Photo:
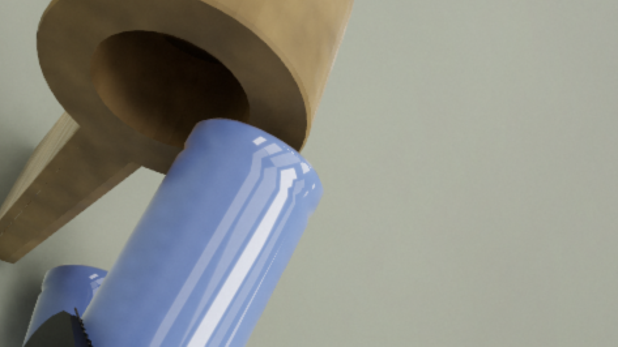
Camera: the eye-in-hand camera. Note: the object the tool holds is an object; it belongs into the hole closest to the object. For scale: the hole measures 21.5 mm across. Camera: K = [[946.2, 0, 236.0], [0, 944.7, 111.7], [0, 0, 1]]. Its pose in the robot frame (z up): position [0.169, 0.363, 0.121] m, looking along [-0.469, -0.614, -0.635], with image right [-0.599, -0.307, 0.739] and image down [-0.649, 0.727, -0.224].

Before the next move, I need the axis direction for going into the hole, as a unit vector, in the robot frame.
[0.00, -1.00, 0.00]

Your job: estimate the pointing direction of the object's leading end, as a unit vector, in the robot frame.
[0.07, -0.95, 0.29]

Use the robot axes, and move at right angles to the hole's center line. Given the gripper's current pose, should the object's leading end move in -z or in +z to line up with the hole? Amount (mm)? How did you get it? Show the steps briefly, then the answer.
Move right ≈ -13.7 mm, along [-0.82, 0.00, 0.58]
Move away from the camera ≈ 0.6 mm, along [-0.58, 0.00, -0.82]
z: -13.7 × 0.58 + 0.6 × -0.82 = -8.4 mm
Answer: 8.4 mm -z

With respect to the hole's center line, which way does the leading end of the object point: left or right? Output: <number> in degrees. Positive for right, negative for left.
6

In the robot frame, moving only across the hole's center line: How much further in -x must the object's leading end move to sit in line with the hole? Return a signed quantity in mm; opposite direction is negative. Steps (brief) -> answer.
Move right ≈ -13.7 mm, along [-0.82, 0.00, 0.58]
Move away from the camera ≈ 0.6 mm, along [-0.58, 0.00, -0.82]
x: -13.7 × -0.82 + 0.6 × -0.58 = 10.9 mm
Answer: -10.9

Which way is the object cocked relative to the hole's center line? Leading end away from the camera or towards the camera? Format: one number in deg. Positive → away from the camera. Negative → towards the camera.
-17

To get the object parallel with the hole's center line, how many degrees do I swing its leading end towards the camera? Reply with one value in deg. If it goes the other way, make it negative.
-17

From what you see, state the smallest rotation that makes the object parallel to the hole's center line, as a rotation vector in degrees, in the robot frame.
[17, 0, -4]

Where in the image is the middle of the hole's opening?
(168, 93)

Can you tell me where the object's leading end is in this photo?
(261, 155)

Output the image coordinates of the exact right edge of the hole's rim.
(247, 127)

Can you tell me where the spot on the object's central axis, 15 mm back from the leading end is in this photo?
(203, 260)

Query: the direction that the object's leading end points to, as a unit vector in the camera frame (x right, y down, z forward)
[0.46, -0.81, 0.36]

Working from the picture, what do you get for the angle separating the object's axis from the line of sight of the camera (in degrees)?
70

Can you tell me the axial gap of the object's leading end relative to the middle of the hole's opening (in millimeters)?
3.6

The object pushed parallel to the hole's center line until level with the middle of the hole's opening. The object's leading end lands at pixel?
(269, 134)

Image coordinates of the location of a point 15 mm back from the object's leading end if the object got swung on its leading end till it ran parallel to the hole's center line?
(223, 254)

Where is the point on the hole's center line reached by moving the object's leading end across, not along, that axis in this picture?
(158, 114)

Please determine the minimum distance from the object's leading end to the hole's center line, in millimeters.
13.7
